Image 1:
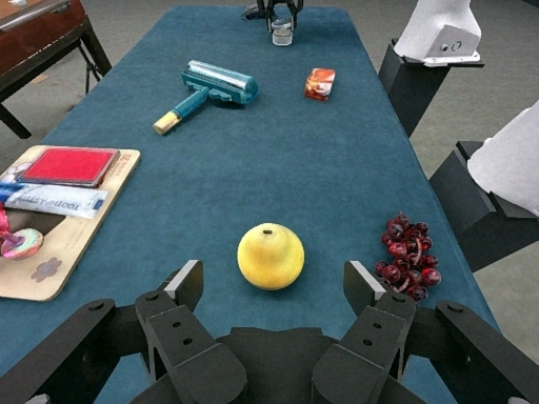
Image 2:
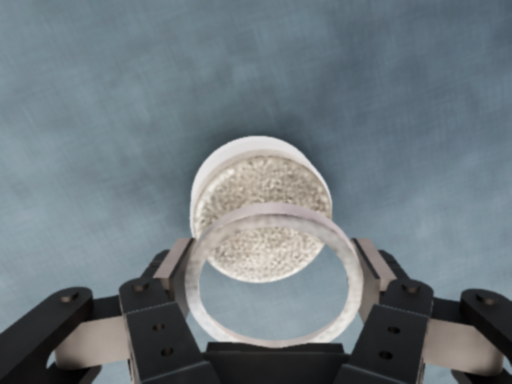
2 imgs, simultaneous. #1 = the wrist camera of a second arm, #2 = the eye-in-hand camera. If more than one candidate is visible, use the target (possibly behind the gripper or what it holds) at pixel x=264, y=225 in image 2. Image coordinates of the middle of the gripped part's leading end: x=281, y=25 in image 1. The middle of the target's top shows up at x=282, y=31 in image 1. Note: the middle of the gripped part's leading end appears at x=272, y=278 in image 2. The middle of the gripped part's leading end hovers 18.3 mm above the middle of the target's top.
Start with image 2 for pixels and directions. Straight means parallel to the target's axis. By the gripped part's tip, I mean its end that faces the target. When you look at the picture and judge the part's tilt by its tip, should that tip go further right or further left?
The tip should go further left.
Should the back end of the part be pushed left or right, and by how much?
Right, 10°
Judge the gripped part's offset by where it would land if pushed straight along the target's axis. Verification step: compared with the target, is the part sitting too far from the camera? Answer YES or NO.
YES
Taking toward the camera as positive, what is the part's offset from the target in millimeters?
-12.3 mm
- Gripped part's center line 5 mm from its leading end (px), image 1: x=281, y=23
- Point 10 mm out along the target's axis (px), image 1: x=282, y=27
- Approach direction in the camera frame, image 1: [0.00, 0.59, 0.80]
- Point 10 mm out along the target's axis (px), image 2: x=268, y=237
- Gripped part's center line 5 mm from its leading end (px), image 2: x=273, y=287
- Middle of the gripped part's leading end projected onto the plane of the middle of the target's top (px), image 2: x=265, y=252
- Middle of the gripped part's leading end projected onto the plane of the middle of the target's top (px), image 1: x=281, y=32
